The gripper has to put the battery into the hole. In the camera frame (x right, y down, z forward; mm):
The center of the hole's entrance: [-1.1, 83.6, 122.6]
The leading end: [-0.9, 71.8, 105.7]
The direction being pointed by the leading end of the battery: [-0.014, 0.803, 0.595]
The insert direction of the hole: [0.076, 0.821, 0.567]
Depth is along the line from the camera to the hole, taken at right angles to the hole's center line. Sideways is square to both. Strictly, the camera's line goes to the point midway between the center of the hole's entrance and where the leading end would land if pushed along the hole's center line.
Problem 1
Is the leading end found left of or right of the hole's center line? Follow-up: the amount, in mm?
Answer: 0 mm
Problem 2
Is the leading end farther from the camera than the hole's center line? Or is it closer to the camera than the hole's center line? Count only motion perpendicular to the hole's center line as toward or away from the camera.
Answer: closer
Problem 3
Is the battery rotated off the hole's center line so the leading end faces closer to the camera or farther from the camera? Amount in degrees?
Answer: farther, 3 degrees
